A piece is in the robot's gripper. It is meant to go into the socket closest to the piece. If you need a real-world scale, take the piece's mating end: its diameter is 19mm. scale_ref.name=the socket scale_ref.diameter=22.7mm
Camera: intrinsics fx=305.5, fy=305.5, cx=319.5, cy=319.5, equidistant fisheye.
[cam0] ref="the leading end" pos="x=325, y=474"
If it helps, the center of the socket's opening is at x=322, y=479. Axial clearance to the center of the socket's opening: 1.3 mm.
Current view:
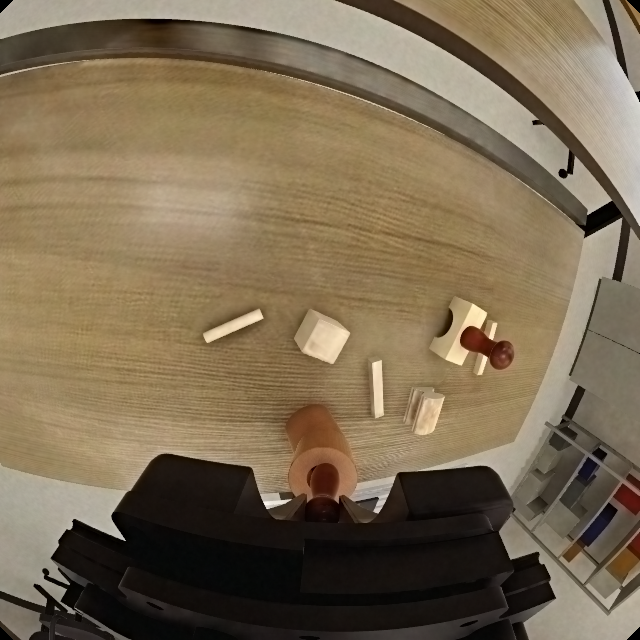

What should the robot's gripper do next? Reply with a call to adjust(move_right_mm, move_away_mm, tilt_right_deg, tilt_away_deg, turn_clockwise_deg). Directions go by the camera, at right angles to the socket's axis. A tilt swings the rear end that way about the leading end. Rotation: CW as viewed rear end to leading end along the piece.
adjust(-1.9, 4.4, 1, 3, 0)
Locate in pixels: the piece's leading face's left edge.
x=312, y=474
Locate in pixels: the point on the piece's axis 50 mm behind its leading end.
x=323, y=503
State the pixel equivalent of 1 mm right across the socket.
1.4
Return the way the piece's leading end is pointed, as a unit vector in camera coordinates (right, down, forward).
[0.04, 0.17, 0.98]
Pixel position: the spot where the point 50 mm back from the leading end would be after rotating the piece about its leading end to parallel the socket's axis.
x=325, y=507
